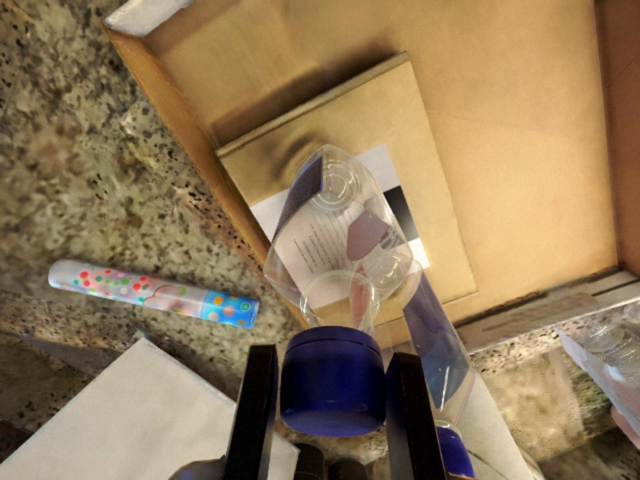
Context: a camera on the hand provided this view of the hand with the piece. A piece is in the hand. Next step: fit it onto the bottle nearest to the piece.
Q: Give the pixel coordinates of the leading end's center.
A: [332, 348]
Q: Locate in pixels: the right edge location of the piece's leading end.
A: [379, 348]
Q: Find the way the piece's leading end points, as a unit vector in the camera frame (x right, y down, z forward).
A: [0.03, -0.70, 0.71]
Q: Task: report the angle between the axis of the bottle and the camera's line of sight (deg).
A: 45°
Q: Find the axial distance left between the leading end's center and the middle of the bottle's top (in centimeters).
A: 0.8 cm
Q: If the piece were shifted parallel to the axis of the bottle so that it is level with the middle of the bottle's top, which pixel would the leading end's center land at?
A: [332, 331]
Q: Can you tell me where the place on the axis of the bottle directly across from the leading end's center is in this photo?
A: [342, 356]
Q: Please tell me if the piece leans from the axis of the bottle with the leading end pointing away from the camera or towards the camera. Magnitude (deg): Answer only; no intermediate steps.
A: towards, 17°
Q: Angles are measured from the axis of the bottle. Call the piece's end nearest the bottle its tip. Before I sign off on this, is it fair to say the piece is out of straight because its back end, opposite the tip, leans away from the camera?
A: Yes
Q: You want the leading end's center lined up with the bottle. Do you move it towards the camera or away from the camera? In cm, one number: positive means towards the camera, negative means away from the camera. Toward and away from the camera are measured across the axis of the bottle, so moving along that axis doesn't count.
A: -0.4
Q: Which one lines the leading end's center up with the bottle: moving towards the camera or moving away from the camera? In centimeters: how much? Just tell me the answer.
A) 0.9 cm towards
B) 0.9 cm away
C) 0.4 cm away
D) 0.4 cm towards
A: C
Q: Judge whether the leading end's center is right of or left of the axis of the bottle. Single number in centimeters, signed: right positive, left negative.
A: -0.3
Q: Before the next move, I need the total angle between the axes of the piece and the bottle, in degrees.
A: 18°
